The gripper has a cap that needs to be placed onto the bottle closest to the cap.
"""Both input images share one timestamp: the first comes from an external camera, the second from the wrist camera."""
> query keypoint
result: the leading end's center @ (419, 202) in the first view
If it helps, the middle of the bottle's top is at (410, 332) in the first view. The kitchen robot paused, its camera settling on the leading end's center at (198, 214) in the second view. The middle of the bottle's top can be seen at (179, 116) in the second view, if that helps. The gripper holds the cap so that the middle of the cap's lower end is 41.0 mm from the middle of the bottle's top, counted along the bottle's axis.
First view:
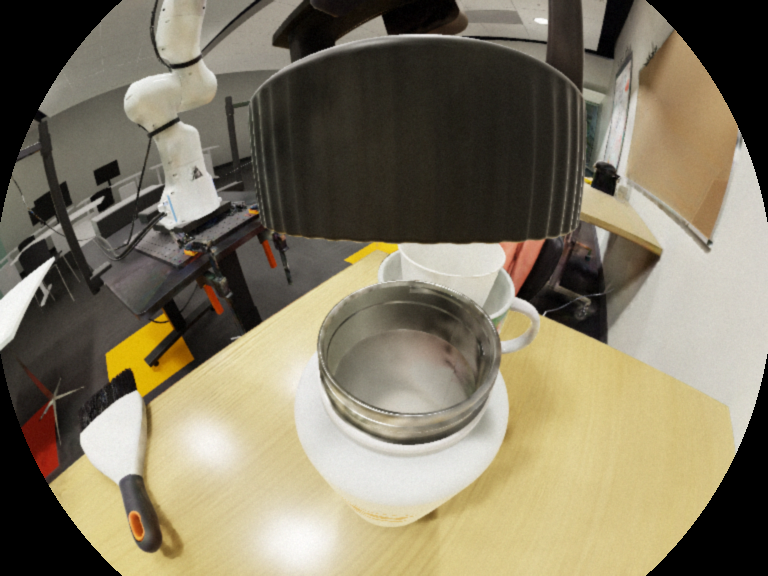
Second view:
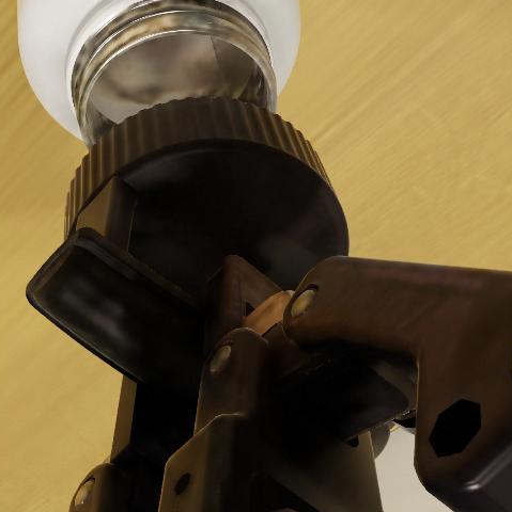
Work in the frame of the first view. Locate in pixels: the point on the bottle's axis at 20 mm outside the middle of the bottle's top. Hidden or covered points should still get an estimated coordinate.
(415, 279)

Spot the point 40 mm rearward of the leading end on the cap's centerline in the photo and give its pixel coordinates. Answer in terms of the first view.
(412, 35)

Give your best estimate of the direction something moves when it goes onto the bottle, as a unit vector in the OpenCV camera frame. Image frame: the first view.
[0.00, 0.80, 0.60]

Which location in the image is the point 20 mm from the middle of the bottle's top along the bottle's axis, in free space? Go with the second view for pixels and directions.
(188, 161)

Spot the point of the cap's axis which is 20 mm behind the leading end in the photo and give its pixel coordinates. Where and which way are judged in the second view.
(207, 261)

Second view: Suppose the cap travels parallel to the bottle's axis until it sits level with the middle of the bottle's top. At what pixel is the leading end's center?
(178, 116)

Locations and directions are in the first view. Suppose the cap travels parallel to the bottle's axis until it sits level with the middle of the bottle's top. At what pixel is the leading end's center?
(409, 332)

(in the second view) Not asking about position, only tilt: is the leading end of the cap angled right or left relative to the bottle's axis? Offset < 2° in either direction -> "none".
none

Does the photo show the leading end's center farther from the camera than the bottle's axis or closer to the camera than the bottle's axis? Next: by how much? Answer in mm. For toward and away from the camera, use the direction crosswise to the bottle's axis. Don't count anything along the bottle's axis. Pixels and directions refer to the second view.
0 mm

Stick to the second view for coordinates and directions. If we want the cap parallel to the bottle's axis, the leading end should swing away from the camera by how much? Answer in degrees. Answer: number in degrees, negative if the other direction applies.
-11

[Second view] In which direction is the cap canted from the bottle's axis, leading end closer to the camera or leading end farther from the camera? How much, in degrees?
farther, 11°

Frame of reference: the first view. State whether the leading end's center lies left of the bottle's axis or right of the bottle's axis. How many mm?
0 mm
